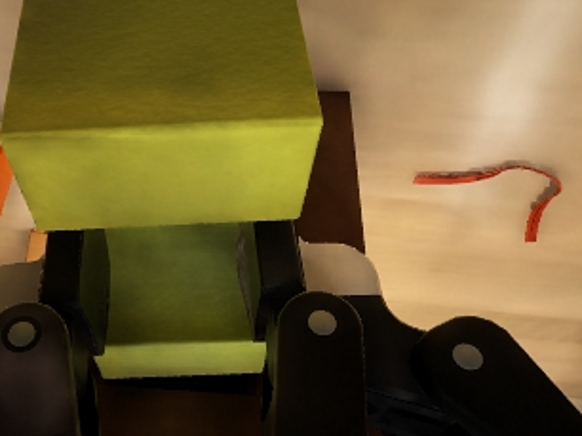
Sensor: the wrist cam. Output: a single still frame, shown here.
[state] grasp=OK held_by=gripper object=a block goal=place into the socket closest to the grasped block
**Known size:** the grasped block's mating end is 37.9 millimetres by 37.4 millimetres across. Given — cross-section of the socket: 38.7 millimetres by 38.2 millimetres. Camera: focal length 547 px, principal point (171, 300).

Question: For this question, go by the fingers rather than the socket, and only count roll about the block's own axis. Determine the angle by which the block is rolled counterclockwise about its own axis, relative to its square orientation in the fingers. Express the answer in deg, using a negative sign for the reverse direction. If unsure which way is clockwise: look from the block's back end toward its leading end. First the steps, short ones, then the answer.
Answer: Across its leading end, its midline runs from (105, 309) to (255, 302)
Square in the fingers, that would run from (105, 309) to (255, 302)
So it's rolled about 0°
Answer: 0

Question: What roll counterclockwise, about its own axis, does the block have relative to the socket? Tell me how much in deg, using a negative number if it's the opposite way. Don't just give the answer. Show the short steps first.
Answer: Across its leading end, its midline runs from (105, 309) to (255, 302)
Matched to the socket, that would run from (106, 302) to (255, 309)
So it's rolled about 6° counterclockwise
Answer: 6

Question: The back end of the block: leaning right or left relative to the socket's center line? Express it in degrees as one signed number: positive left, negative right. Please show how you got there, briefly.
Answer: Leading end at (180, 305)
50 mm back along its center line: (166, 164)
If it were straight, that would be at (169, 165)
The difference has a component of 2.2 px left
At about 5.89 px/mm, that's 2.2 / 5.89 = 0.4 mm
Its back end leans asin(0.4 / 50) = 0° that way
Answer: 0

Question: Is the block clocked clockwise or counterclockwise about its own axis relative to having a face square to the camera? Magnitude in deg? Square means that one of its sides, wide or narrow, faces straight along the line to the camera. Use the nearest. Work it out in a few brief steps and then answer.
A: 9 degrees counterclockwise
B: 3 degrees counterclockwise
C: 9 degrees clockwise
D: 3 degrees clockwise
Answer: Across its leading end, its midline runs from (105, 309) to (255, 302)
Square to the camera, that would run from (105, 312) to (254, 299)
So it's rolled about 3° clockwise
Answer: D

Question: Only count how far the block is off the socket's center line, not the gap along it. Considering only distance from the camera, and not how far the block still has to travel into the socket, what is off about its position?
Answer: It is too far from the camera

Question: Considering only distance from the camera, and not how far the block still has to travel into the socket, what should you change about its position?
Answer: Move it closer to the camera
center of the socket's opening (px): (181, 316)
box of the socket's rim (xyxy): [94, 249, 258, 395]
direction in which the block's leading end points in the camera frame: [0.06, 0.49, 0.87]
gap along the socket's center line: 1.8 mm
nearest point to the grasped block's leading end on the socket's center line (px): (180, 313)
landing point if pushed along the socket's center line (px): (180, 309)
